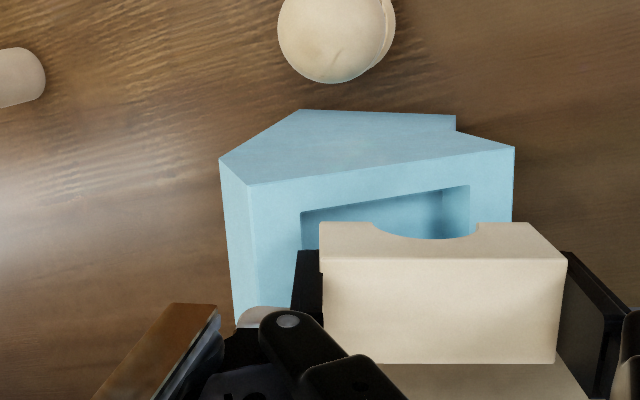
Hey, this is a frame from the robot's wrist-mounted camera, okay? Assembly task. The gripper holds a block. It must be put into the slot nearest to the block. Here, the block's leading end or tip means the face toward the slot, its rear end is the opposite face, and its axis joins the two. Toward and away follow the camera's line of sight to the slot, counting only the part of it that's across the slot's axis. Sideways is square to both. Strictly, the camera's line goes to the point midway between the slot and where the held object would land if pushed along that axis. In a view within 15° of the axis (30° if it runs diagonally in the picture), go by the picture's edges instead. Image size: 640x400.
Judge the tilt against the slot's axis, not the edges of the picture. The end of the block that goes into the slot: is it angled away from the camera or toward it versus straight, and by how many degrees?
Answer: Away from the camera, 16°
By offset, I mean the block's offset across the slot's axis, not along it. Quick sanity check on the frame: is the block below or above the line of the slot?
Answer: Below
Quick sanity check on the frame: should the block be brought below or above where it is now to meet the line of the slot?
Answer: Above
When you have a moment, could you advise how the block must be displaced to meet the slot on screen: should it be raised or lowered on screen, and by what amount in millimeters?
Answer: Raised, 1.3 mm
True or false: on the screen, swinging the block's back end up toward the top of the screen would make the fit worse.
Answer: False
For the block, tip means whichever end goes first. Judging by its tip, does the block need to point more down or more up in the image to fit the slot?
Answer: down
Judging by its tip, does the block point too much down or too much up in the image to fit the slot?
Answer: up
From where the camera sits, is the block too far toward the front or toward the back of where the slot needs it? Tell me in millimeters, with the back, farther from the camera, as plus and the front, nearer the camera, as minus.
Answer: -0.7 mm
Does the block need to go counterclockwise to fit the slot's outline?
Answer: Yes
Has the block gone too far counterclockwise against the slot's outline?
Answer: No
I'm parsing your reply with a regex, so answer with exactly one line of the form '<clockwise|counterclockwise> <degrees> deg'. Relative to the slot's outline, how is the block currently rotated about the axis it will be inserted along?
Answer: clockwise 3 deg
